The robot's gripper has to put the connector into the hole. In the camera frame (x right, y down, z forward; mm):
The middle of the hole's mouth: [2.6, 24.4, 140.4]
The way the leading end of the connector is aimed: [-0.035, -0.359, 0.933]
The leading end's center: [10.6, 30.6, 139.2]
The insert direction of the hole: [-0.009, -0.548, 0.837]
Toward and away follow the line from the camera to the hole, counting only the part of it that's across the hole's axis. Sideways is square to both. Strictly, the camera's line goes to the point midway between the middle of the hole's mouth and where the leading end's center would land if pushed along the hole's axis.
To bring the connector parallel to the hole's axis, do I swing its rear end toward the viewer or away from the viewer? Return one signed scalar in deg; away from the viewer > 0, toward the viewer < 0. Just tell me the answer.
12.0

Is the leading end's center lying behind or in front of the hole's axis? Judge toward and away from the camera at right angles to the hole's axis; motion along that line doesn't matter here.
behind

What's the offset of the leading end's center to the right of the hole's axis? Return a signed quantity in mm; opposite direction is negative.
8

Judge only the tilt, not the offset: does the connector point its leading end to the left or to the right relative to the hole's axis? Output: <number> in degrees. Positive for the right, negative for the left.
-2.4
